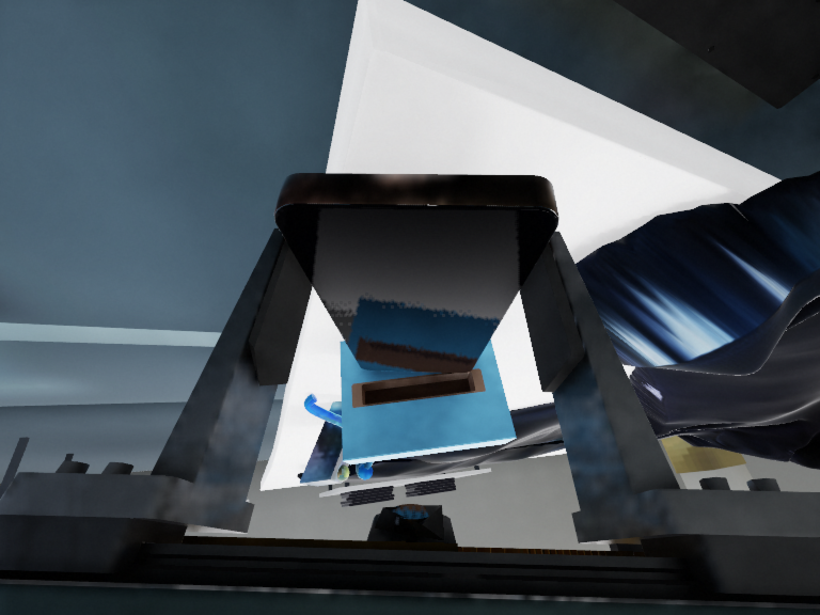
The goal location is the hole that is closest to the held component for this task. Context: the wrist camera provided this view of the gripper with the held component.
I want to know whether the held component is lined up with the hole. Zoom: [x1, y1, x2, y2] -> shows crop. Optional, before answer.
[170, 0, 600, 430]
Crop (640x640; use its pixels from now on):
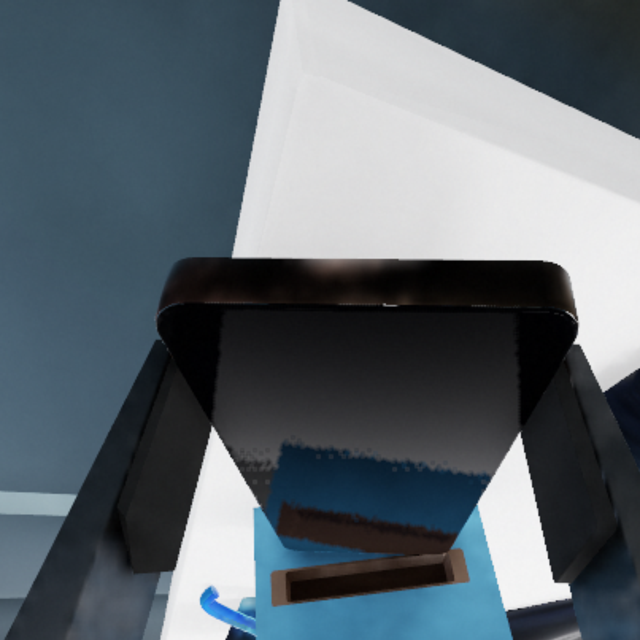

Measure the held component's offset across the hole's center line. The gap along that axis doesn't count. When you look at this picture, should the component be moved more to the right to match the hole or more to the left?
right

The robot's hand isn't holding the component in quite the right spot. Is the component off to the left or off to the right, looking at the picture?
It's off to the left.

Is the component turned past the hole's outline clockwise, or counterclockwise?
clockwise

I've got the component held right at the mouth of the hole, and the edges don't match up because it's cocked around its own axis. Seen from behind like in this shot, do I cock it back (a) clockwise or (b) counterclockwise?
b

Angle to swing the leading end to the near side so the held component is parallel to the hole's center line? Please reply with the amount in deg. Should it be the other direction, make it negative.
4

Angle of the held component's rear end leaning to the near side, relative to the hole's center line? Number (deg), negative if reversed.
4

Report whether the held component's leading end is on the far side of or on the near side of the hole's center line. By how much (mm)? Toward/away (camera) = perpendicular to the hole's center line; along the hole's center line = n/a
Far side, 15.1 mm

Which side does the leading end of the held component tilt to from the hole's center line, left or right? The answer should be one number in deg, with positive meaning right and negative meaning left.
0

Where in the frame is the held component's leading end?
(366, 540)

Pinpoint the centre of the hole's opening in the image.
(369, 576)

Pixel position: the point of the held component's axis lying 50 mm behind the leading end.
(366, 503)

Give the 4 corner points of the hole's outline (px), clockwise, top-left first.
(285, 572), (448, 551), (455, 581), (286, 602)

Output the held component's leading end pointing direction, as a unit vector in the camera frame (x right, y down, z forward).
[0.02, 0.42, 0.91]

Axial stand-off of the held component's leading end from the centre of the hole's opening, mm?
Unclear from this far: about 0 to 21 mm. A closer look would help.

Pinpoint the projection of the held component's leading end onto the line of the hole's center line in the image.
(369, 573)

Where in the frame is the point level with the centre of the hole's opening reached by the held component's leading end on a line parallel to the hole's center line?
(366, 543)
